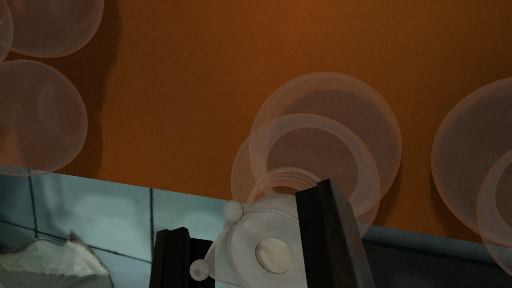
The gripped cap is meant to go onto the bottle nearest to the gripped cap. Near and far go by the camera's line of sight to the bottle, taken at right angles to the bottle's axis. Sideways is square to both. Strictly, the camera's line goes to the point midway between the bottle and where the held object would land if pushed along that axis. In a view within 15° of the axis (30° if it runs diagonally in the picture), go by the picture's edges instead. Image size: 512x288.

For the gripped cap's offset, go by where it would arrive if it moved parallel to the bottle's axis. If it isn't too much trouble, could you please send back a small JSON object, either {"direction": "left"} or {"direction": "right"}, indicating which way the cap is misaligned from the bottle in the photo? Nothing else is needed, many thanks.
{"direction": "right"}

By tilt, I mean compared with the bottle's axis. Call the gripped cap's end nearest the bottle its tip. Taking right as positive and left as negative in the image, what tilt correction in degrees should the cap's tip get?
-3.9°

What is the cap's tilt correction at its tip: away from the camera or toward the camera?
The tip needs 3.3° toward the camera.

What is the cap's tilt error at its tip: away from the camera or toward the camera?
The tip is off by 3.3° away from the camera.

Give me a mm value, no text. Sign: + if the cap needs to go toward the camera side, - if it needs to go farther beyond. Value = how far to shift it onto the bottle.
1.9

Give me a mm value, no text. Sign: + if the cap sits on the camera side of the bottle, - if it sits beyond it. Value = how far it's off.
-1.9
